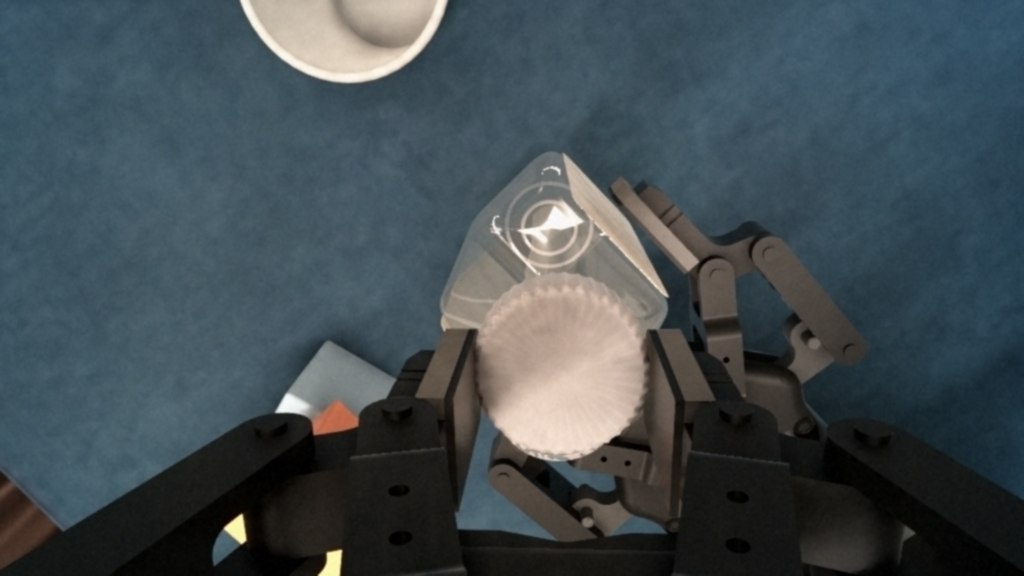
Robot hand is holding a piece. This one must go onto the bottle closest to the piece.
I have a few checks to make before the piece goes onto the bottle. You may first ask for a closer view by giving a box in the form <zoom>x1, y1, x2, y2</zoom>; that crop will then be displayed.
<zoom>400, 86, 890, 576</zoom>
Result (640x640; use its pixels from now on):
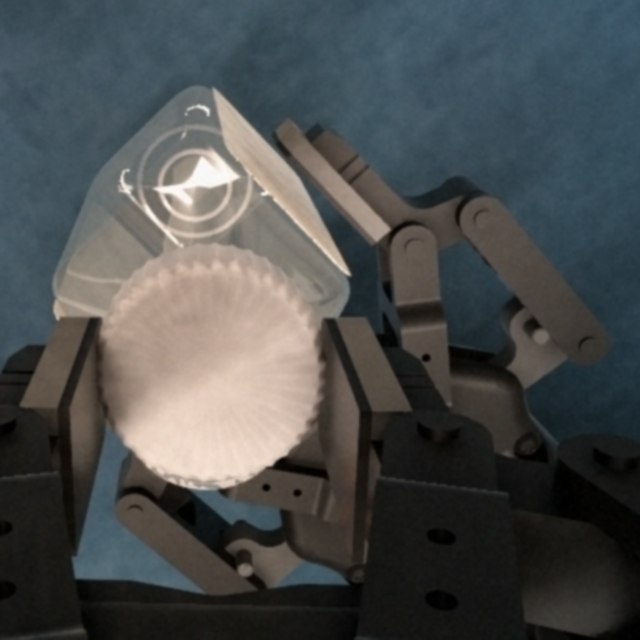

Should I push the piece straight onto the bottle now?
No. Tilt the piece's back end 6° away from the viewer, pivoting on its leading end. Move the piece 17.5 mm away from the viewer. Then guide it straight on.

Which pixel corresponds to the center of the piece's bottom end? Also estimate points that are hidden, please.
(209, 348)

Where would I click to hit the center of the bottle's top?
(206, 417)

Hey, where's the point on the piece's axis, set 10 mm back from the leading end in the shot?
(209, 367)

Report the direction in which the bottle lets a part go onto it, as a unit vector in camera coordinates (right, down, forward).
[0.04, -0.30, 0.95]

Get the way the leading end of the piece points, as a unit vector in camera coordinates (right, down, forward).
[0.06, -0.21, 0.98]

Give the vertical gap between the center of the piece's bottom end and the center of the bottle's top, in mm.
9.5

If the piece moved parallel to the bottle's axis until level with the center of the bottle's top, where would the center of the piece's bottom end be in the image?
(207, 328)

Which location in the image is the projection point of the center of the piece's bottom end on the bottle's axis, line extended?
(207, 442)
